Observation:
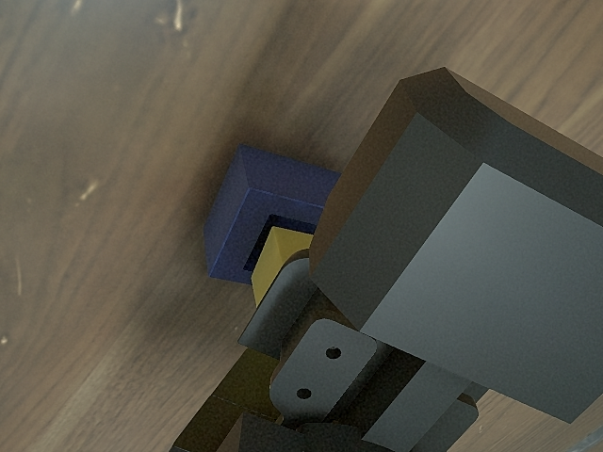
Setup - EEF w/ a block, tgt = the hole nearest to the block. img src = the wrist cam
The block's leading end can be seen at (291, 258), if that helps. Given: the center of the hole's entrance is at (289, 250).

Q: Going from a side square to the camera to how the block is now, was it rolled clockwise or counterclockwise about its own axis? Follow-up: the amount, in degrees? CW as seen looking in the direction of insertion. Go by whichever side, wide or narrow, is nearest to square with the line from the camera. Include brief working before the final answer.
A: Across its leading end, its midline runs from (260, 252) to (320, 264)
Square to the camera, that would run from (260, 267) to (322, 249)
So it's rolled about 34° clockwise
Answer: Clockwise, 34°
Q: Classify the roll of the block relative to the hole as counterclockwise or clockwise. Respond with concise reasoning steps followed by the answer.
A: Across its leading end, its midline runs from (260, 252) to (320, 264)
Matched to the hole, that would run from (261, 251) to (320, 265)
So it's rolled about 2° counterclockwise
Answer: Counterclockwise
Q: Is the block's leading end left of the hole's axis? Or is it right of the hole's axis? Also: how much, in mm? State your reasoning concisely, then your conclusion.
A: Leading end at (291, 258), hole at (289, 250)
Gap along the axis ≈ 4.7 mm
Pushed straight in, it lands at (289, 250)
Its miss has a component of 0.4 px left
Scale that way ≈ 2.61 px/mm
Offset = 0.4 / 2.61 = 0.2 mm
Answer: Left, 0.2 mm
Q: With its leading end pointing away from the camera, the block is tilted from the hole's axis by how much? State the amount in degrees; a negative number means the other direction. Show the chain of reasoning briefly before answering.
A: Leading end at (291, 258)
10 mm back along its center line: (296, 274)
If it were straight, that would be at (296, 276)
The difference has a component of 1.5 px towards the camera
At about 1.98 px/mm, that's 1.5 / 1.98 = 0.8 mm
Its back end leans asin(0.8 / 10) = 5° that way, so its leading end points away from the camera
Answer: 5
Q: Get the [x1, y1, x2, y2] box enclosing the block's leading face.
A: [250, 225, 333, 288]
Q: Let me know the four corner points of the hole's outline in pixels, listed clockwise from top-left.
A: (270, 213), (337, 230), (307, 282), (242, 269)
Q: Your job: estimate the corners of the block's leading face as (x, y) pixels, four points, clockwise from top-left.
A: (272, 225), (333, 238), (309, 288), (250, 277)
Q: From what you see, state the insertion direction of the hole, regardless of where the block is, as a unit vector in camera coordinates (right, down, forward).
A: [-0.19, -0.61, 0.77]
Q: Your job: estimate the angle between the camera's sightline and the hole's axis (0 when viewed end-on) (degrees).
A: 42°
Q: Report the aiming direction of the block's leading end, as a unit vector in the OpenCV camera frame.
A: [-0.19, -0.55, 0.82]
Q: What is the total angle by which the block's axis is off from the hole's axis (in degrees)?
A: 4°
